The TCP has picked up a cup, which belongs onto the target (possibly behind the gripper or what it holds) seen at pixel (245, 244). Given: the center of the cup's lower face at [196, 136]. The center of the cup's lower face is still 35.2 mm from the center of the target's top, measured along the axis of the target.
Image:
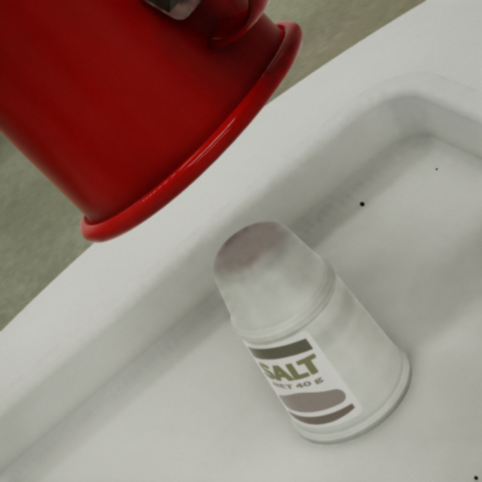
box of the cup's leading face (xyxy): [91, 31, 306, 245]
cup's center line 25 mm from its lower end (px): [139, 79]
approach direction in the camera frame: [0.50, 0.71, 0.49]
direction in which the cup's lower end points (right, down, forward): [0.68, 0.68, 0.27]
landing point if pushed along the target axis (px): [253, 219]

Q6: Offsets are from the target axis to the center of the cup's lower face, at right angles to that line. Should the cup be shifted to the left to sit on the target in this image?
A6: Yes

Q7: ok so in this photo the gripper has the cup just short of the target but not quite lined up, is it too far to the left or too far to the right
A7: too far to the right

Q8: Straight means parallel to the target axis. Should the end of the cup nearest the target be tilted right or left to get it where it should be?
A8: left

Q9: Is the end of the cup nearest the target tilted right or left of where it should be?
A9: right

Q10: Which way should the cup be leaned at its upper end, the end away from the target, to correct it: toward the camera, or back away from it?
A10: Toward the camera

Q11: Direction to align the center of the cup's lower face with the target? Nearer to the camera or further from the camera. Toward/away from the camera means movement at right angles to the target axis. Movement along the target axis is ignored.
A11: nearer
